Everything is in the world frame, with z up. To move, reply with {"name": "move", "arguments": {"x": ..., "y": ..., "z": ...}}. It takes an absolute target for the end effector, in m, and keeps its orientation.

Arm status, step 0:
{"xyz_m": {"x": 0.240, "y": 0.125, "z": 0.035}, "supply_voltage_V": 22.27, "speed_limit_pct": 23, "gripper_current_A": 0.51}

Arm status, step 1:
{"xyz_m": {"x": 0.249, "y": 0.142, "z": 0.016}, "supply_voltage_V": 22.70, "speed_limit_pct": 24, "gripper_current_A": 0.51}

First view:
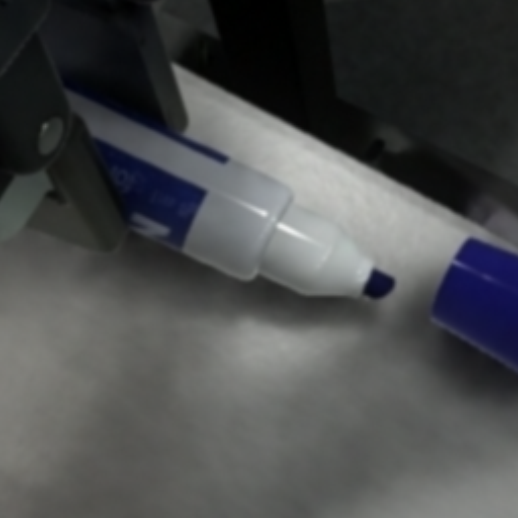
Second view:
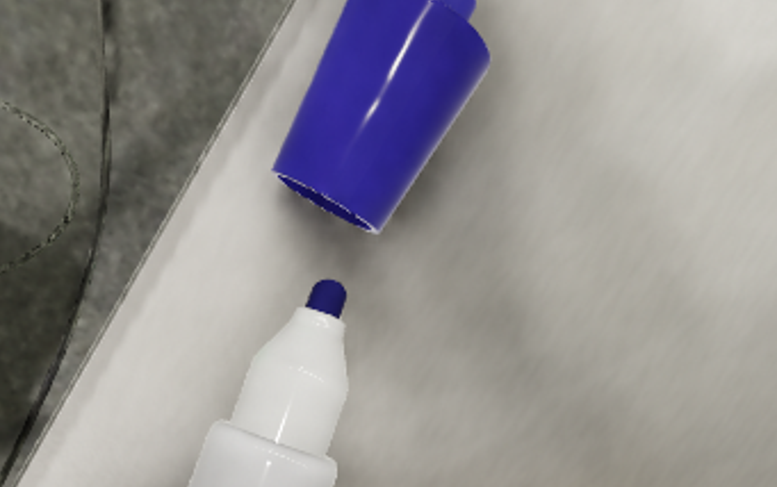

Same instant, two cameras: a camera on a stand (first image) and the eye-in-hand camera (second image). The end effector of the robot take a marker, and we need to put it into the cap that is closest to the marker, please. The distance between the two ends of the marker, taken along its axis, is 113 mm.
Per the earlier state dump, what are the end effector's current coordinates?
{"x": 0.249, "y": 0.142, "z": 0.016}

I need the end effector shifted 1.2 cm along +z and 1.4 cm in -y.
{"name": "move", "arguments": {"x": 0.249, "y": 0.128, "z": 0.028}}

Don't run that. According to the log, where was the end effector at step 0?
{"x": 0.240, "y": 0.125, "z": 0.035}
